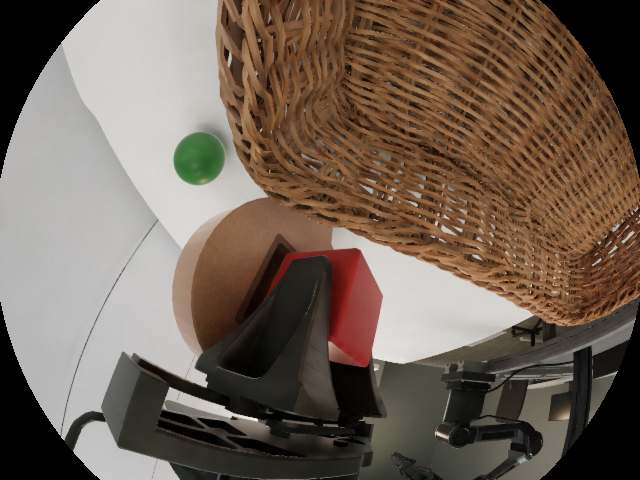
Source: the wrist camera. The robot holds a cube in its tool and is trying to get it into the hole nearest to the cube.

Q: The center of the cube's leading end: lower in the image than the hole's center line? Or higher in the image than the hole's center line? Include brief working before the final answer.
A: Leading end at [292, 306], hole at [288, 298]
Gap along the axis ≈ 3.9 mm
Pushed straight in, it lands at [288, 305]
Its miss has a component of 7.5 px toward the bottom of the picture
Scale that way ≈ 1.52 px/mm
Offset = 7.5 / 1.52 = 4.9 mm
Final answer: lower
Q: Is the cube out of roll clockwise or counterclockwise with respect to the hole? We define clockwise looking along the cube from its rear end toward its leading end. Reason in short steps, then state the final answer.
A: Across its leading end, its midline runs from [277, 340] to [305, 274]
Matched to the hole, that would run from [279, 341] to [304, 273]
So it's rolled about 4° clockwise
Final answer: clockwise
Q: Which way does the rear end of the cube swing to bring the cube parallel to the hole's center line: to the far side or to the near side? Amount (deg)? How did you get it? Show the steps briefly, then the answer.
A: Leading end at [292, 306]
30 mm back along its center line: [333, 309]
If it were straight, that would be at [331, 310]
The difference has a component of 2.1 px to the far side
At about 0.98 px/mm, that's 2.1 / 0.98 = 2.1 mm
Its rear end leans asin(2.1 / 30) = 4° that way, so its leading end points to the near side
Final answer: near side, 4°
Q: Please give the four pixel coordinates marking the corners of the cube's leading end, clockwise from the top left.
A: [286, 251], [321, 293], [299, 353], [251, 322]
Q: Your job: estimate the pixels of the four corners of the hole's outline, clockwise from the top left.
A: [279, 241], [321, 283], [298, 347], [242, 317]
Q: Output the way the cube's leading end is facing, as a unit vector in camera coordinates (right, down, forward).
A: [-0.84, 0.09, 0.53]
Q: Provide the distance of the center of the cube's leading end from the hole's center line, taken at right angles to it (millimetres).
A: 4.9 mm
